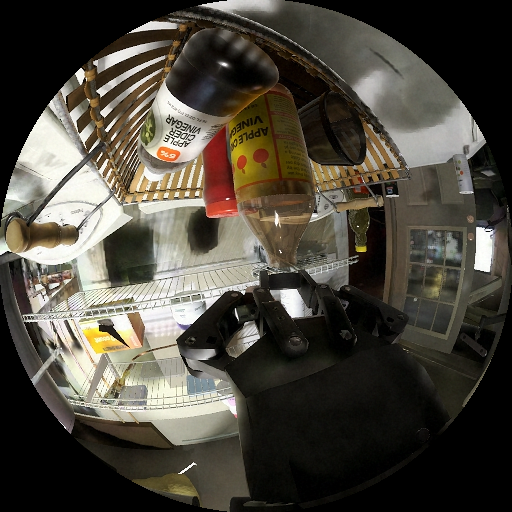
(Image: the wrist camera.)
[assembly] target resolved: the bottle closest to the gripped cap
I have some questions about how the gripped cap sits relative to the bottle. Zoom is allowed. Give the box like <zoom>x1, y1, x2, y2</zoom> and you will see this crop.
<zoom>250, 230, 350, 330</zoom>
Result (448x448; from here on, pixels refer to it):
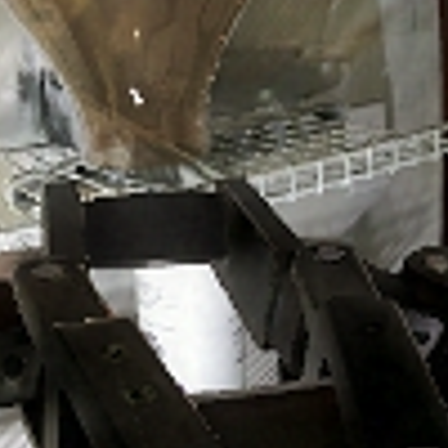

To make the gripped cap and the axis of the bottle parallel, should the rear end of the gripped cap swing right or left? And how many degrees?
0 deg

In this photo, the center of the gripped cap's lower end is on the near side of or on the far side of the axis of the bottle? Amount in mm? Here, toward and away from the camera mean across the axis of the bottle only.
Can't tell exactly from this view: probably between 18.0 mm to the near side and 0.0 mm. A closer look or another angle would help.

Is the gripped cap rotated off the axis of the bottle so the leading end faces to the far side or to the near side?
Far side

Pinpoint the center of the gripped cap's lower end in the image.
x=152, y=198

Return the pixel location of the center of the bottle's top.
x=145, y=154

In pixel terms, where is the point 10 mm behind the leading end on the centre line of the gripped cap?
x=155, y=247

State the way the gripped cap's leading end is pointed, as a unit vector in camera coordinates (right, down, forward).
[-0.04, -0.98, 0.20]

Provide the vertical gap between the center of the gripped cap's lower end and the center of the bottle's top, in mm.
8.4 mm

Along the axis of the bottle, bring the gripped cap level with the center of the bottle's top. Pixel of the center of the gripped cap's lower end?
x=149, y=157
